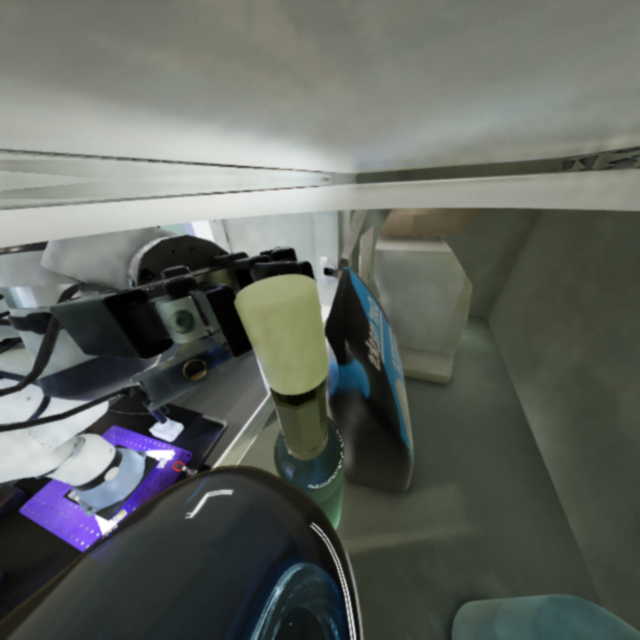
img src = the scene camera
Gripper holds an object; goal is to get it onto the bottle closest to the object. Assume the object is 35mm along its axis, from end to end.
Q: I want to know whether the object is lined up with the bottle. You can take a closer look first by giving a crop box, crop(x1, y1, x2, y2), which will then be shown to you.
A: crop(170, 240, 380, 450)
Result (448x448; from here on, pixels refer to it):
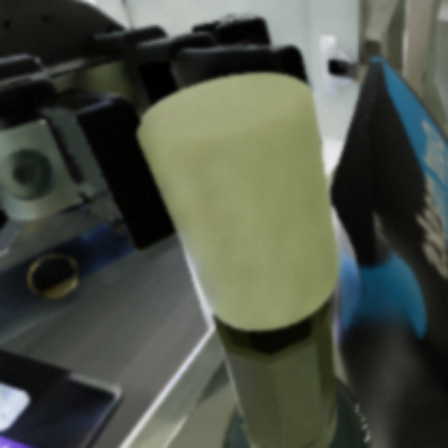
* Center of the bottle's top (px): (271, 309)
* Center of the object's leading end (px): (273, 276)
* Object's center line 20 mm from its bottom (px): (250, 185)
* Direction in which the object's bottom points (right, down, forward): [0.13, 0.85, 0.52]
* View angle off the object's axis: 46.6°
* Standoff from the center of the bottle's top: 3 mm
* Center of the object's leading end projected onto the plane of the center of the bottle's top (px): (275, 287)

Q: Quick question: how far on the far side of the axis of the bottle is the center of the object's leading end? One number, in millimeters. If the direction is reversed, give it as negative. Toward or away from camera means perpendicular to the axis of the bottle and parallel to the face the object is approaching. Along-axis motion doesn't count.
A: 5

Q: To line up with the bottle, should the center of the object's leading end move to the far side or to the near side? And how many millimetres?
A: 5 mm to the near side

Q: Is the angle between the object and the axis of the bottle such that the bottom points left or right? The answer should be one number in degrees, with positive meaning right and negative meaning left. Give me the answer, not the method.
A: 3.9

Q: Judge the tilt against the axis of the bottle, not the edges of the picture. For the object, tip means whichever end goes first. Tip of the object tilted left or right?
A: Right

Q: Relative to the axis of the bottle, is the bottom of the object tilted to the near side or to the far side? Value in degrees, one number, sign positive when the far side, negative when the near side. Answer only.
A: -3.0
